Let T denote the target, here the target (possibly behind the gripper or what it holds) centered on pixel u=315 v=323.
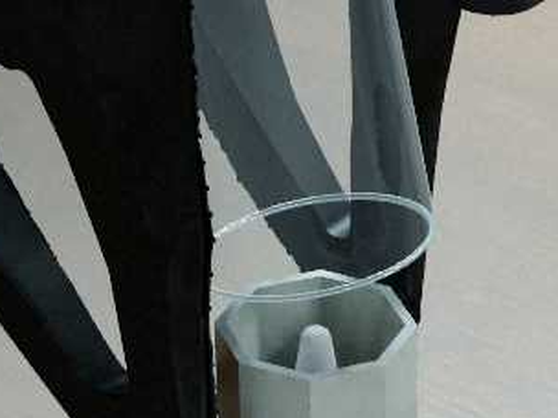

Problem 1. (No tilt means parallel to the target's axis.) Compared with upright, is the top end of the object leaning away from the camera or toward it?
away
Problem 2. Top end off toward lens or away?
away
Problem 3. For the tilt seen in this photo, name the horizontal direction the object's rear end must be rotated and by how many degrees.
Right, 9.6°
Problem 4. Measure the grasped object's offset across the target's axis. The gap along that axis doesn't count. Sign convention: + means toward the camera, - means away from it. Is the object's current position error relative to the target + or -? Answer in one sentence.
The error is +.
